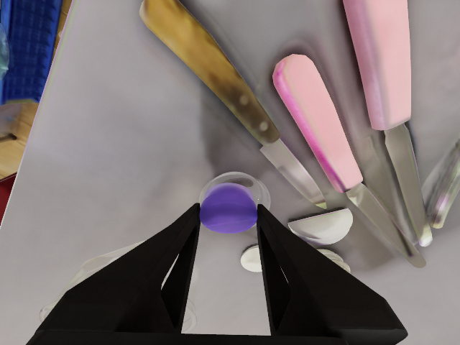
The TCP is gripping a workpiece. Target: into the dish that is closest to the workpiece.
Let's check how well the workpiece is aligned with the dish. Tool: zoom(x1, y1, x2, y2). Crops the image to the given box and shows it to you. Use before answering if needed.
zoom(150, 100, 300, 250)
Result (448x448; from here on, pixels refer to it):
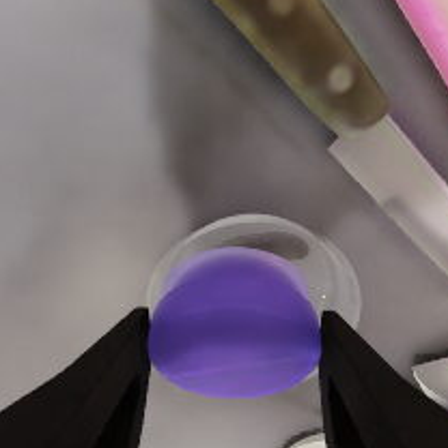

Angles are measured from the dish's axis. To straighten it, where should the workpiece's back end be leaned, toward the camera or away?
It should be leaned toward the camera.

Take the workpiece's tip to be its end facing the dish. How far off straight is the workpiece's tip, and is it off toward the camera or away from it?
17°, toward the camera

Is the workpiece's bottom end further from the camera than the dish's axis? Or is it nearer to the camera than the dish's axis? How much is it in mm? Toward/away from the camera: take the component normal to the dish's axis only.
10 mm nearer

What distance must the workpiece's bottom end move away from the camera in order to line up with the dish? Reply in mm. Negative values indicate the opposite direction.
10
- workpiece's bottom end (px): [235, 296]
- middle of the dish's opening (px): [253, 311]
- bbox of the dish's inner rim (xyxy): [152, 223, 354, 386]
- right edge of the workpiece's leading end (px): [308, 295]
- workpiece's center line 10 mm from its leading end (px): [235, 328]
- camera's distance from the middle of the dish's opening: 14.0 cm
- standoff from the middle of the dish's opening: 6 mm
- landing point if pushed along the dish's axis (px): [235, 282]
